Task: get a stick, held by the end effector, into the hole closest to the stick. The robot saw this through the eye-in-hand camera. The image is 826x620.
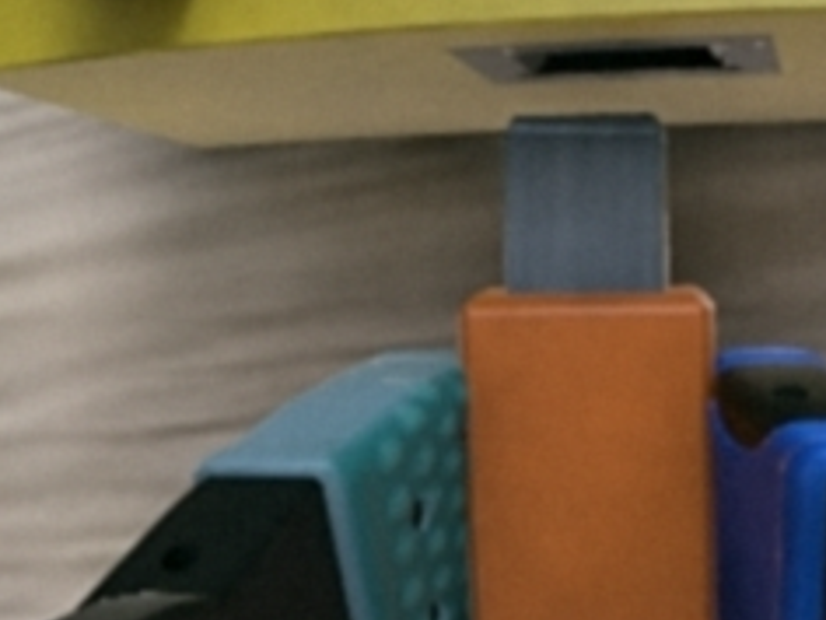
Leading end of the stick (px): (585, 114)
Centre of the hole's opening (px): (621, 60)
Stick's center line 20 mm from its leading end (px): (589, 365)
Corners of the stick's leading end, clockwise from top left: (501, 115), (662, 111), (665, 114), (512, 117)
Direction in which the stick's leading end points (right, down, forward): [-0.01, -0.99, -0.14]
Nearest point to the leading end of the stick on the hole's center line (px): (621, 106)
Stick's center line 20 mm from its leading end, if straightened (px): (586, 367)
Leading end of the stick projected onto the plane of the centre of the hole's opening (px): (585, 70)

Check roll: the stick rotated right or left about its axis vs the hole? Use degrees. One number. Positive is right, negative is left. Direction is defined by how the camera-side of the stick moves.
6

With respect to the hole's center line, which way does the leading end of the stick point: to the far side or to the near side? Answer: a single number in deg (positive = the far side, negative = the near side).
-7

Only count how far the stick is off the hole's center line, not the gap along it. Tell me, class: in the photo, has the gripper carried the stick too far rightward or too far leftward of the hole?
It has carried it too far leftward.

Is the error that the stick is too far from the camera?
Yes

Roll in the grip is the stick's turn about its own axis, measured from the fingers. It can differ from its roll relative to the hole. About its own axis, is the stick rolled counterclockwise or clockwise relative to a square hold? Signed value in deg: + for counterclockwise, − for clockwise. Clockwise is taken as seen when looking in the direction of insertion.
2
